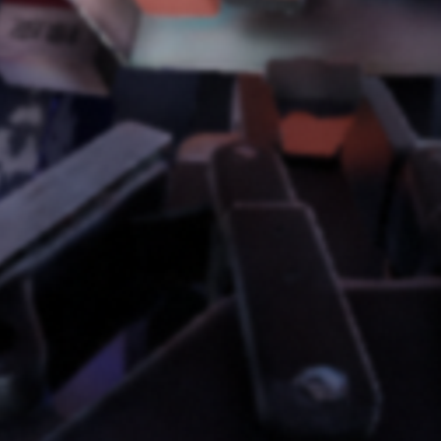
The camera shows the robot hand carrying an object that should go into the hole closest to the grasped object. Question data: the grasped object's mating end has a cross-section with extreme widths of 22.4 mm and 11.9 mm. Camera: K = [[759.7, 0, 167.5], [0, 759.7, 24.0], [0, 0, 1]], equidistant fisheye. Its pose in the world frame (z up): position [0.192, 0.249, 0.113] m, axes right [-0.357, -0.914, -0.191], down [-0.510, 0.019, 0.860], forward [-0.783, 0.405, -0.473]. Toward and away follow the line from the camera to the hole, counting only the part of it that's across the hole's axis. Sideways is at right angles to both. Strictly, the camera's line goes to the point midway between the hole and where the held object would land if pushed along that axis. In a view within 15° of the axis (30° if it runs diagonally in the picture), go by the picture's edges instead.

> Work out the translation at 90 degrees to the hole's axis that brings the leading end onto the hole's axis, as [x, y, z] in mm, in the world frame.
[0.0, -0.2, 0.8]
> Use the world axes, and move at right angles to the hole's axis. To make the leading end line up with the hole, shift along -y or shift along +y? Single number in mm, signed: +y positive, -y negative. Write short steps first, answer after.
Move right ≈ -0.2 mm, along [0.00, -0.83, -0.56]
Move farther from the camera ≈ -0.8 mm, along [0.00, 0.56, -0.83]
y: -0.2 × -0.83 + -0.8 × 0.56 = -0.3 mm
Answer: -0.3
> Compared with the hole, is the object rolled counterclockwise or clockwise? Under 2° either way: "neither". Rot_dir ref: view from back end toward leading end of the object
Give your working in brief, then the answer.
Across its leading end, its midline runs from (250, 133) to (333, 135)
Matched to the hole, that would run from (250, 127) to (333, 140)
So it's rolled about 7° counterclockwise
Answer: Counterclockwise
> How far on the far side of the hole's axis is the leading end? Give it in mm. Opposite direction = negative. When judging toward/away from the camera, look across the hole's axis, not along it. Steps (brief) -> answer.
Leading end at (292, 134), hole at (298, 146)
Gap along the axis ≈ 6.5 mm
Pushed straight in, it lands at (297, 143)
Its miss has a component of 2.6 px farther from the camera
Scale that way ≈ 3.33 px/mm
Offset = 2.6 / 3.33 = 0.8 mm
Answer: 0.8
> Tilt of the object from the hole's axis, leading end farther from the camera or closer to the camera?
Farther
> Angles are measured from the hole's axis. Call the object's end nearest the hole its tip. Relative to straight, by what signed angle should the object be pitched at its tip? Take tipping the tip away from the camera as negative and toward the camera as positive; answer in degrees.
+16°
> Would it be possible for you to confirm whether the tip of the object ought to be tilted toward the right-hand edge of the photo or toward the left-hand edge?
It ought to be tilted toward the right-hand edge.
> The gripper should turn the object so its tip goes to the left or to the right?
So the tip goes to the right.
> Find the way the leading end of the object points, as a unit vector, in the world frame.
[-0.93, 0.34, -0.09]
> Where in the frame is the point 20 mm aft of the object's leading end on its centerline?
(302, 111)
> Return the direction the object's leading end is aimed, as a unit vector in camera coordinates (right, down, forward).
[0.04, 0.40, 0.91]
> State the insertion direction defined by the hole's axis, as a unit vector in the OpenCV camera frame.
[0.36, 0.51, 0.78]
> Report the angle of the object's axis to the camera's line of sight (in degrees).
17
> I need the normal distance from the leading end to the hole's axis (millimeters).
0.8
